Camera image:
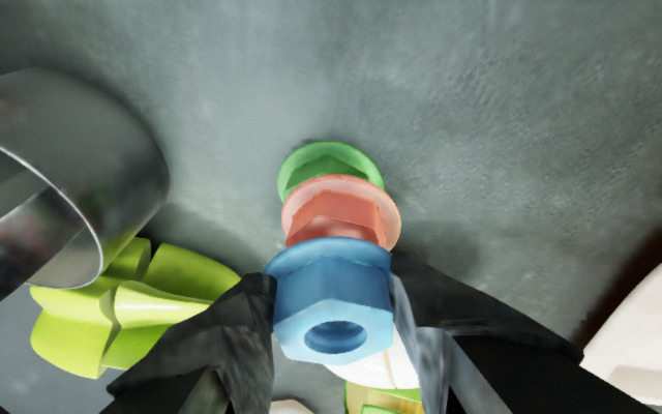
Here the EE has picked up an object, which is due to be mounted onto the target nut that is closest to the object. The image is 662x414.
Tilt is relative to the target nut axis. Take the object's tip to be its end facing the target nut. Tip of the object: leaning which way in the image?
Left
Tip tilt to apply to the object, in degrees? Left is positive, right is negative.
-10°
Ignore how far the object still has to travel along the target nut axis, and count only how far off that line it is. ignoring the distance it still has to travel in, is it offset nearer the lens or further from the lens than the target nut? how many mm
further from the lens, 1.5 mm
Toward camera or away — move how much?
1.5 mm toward the camera.
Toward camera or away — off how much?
1.5 mm away from the camera.
